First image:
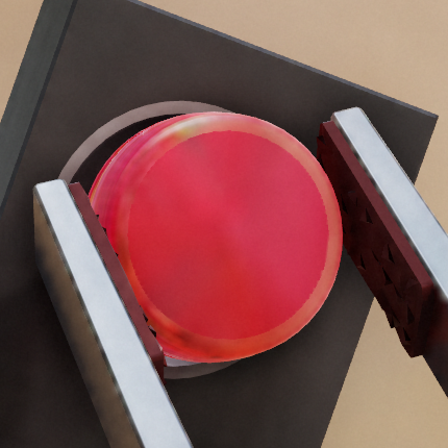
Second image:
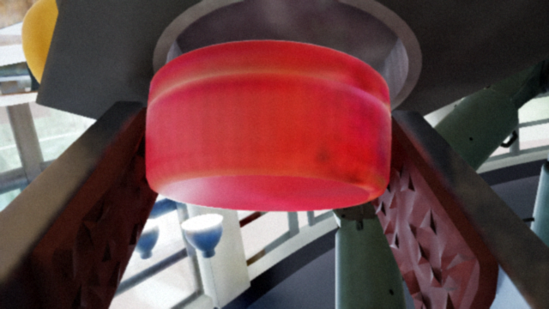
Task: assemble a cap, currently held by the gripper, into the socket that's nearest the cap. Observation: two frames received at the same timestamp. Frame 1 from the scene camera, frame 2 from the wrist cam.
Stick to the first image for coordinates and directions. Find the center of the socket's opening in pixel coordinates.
(178, 240)
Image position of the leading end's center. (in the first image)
(200, 238)
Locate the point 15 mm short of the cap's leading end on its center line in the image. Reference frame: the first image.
(225, 235)
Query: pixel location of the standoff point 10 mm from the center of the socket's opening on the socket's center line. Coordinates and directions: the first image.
(195, 246)
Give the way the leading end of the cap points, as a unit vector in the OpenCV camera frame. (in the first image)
[-0.21, 0.02, 0.98]
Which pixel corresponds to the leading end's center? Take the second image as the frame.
(269, 102)
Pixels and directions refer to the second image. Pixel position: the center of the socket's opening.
(286, 85)
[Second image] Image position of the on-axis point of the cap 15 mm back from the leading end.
(268, 184)
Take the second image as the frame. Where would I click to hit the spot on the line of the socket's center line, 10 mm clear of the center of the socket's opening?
(286, 134)
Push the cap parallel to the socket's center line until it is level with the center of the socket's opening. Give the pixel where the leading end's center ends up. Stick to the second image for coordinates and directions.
(270, 85)
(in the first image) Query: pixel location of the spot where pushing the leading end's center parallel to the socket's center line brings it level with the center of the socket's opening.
(194, 236)
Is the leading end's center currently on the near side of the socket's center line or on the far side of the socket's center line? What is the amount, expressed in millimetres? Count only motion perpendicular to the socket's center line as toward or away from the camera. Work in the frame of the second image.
Near side, 0.1 mm
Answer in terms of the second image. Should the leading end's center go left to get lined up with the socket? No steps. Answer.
No
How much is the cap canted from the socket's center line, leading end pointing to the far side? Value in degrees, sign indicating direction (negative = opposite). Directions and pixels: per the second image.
-8
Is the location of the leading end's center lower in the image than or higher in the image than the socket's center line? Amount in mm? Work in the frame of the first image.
Higher, 1.6 mm
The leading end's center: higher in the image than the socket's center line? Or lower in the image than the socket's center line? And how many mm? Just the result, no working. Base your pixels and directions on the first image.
Higher, 1.6 mm
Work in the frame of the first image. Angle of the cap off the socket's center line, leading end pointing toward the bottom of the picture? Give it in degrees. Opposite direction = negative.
7
